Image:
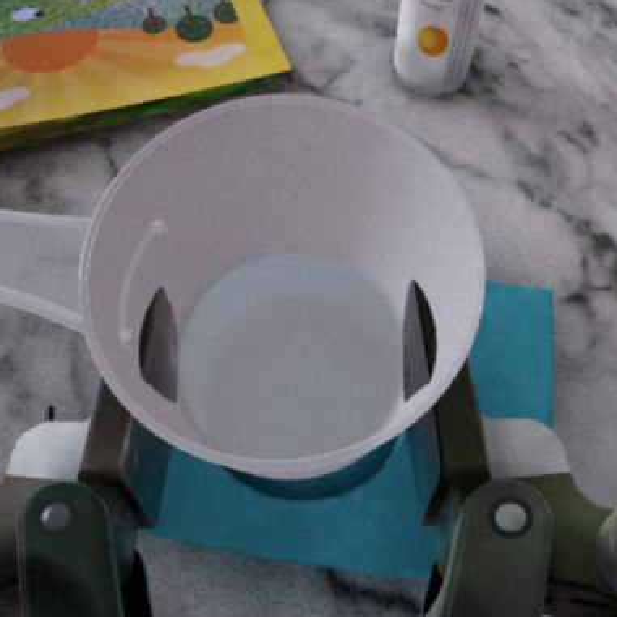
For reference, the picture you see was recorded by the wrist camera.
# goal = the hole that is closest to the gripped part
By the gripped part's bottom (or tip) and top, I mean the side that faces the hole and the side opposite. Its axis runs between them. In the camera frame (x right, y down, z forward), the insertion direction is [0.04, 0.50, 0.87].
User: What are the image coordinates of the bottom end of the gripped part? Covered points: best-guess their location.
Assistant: (290, 358)
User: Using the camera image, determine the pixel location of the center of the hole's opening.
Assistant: (304, 393)
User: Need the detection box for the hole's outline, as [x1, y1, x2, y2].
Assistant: [195, 294, 412, 500]
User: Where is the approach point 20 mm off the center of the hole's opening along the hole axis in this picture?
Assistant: (304, 367)
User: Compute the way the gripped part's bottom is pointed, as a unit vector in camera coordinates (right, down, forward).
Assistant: [0.06, 0.42, 0.90]
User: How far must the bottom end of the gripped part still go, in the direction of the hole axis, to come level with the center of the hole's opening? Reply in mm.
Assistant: Unclear when looking along the axis: probably 17 to 32 mm. A side view would help.
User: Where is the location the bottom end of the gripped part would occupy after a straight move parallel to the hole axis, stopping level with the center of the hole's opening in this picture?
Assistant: (292, 397)
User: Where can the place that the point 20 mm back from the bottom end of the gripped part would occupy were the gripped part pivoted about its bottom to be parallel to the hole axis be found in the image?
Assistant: (288, 317)
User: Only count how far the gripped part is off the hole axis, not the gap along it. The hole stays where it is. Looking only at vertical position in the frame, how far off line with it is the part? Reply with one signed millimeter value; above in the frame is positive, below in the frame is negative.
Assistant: -1.0 mm
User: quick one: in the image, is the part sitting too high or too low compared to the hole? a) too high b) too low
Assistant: b
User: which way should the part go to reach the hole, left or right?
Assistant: right
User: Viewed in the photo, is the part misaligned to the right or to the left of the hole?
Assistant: Left
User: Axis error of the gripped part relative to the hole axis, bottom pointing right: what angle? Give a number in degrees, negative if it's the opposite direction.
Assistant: 1
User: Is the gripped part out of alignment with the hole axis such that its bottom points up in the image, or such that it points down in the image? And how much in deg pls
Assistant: 5 degrees up
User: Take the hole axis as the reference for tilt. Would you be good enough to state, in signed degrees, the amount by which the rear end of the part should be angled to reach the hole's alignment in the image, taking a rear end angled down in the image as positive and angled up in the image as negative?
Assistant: -5°
